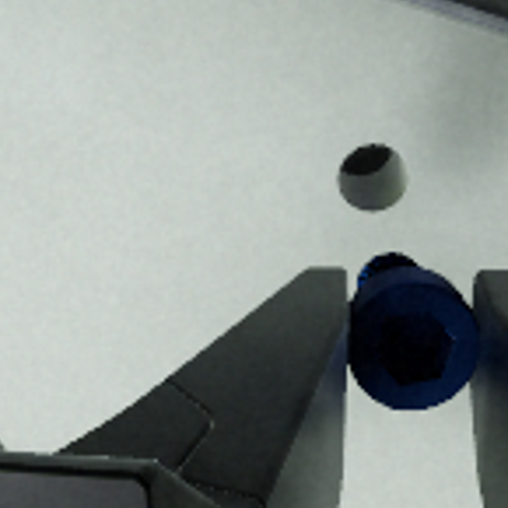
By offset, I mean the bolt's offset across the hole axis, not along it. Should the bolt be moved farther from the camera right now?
No
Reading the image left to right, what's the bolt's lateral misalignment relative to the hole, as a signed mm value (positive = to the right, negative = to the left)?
-2.5 mm
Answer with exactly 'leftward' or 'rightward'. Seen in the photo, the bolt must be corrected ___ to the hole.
rightward
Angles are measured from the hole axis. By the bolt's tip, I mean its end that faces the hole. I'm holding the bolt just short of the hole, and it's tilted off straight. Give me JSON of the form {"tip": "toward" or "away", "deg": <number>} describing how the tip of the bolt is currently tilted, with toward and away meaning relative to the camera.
{"tip": "away", "deg": 13}
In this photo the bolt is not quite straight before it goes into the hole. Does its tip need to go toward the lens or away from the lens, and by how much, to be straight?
Toward the lens, 13°
